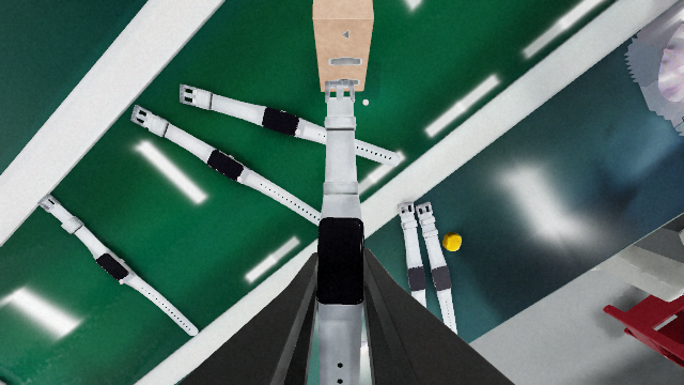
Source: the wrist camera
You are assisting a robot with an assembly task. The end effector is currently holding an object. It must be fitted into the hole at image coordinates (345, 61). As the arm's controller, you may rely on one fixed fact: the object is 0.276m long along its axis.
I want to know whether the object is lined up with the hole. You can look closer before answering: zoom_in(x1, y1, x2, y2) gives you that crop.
zoom_in(200, 0, 420, 220)
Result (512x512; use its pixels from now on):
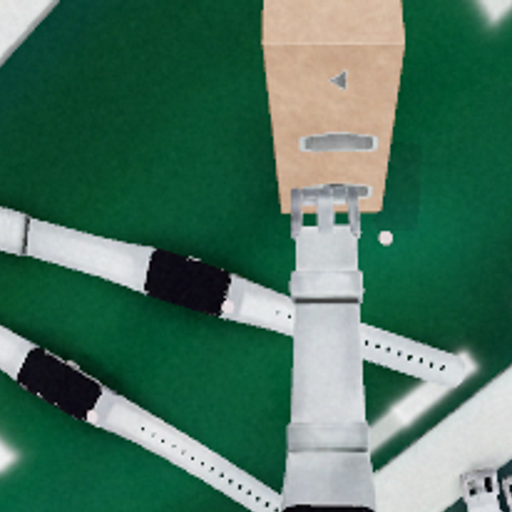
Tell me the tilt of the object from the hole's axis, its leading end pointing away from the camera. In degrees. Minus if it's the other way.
0.4
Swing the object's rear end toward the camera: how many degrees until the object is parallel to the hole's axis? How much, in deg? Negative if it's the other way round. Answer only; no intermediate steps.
-0.4
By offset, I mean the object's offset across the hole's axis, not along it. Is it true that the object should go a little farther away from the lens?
Yes
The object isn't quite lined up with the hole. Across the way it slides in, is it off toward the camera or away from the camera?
toward
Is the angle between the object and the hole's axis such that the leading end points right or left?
Right
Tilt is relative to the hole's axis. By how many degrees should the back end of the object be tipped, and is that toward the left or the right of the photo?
1.8°, toward the right.
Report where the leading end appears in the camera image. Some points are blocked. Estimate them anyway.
(324, 187)
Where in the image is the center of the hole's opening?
(338, 142)
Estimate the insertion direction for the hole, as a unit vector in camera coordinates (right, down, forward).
[-0.03, -0.95, 0.30]
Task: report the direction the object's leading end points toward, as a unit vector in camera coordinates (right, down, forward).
[0.00, -0.95, 0.31]
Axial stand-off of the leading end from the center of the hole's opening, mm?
31 mm
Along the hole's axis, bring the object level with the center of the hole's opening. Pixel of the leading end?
(322, 112)
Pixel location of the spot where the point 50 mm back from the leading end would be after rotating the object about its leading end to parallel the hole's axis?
(329, 332)
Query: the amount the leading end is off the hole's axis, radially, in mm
12 mm
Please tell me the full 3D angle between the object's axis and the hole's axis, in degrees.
1.8°
